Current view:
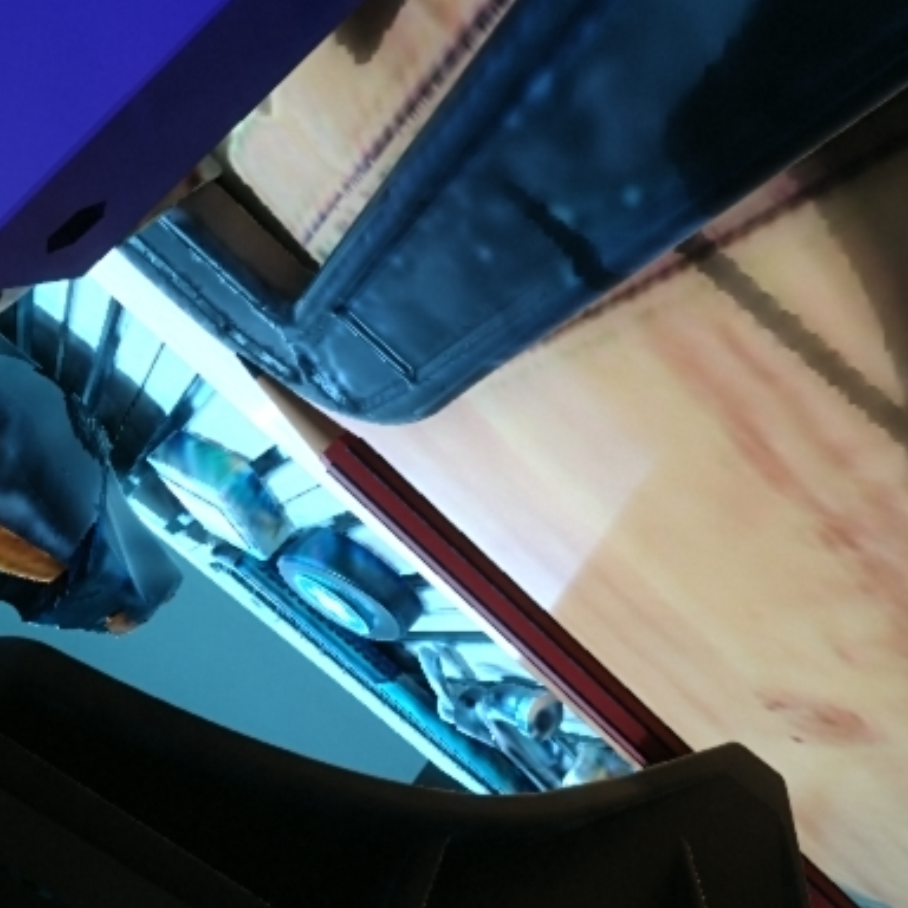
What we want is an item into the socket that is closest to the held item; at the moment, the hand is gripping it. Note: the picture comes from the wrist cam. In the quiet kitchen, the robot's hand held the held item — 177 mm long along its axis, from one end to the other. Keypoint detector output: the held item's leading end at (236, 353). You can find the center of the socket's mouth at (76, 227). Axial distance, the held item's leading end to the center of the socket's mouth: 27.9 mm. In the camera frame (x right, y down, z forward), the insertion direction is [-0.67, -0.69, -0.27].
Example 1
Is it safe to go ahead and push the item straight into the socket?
No. Tilt the item's back end 12° away from the viewer, pivoting on its leading end. Shift the item 2 mm toward the bottom of the picture and 3 mm away from the viewer. Then guide it straight in.
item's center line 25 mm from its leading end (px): (358, 467)
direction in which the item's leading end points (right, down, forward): [-0.71, -0.70, -0.08]
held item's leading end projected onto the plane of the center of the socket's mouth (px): (82, 213)
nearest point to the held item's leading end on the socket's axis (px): (227, 364)
